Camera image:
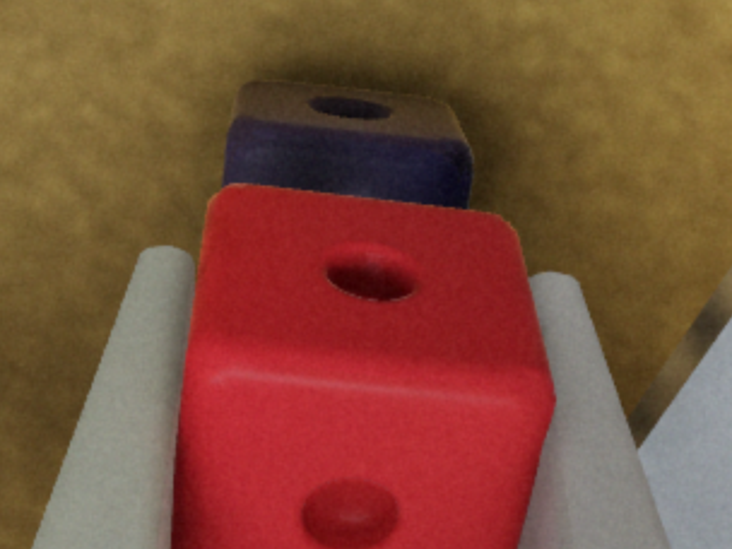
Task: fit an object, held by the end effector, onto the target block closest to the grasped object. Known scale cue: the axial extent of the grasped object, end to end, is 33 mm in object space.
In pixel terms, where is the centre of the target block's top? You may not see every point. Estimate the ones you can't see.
(338, 256)
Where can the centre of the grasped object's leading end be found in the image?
(344, 317)
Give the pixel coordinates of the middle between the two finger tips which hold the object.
(353, 316)
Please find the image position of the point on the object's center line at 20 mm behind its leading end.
(347, 429)
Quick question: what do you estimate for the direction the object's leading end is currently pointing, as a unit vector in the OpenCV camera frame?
[-0.01, -0.48, 0.88]
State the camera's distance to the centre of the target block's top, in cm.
19.5 cm
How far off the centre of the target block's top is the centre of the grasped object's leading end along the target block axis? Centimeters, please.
3.6 cm
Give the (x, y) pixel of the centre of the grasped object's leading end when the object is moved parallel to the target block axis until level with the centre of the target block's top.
(338, 221)
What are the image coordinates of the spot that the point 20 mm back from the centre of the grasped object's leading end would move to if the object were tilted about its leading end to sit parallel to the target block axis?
(350, 391)
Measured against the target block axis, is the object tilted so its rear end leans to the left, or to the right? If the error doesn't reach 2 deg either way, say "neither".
neither
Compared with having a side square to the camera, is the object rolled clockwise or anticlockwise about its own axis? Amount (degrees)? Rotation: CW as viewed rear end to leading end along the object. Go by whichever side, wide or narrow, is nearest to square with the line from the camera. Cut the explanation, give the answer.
clockwise, 10 deg
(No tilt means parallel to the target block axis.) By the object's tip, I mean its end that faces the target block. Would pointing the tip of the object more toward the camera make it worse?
Yes
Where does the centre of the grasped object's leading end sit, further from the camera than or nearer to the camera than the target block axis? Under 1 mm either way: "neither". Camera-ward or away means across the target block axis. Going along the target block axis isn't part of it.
nearer
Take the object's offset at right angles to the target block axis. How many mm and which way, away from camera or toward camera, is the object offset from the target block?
5 mm toward the camera.
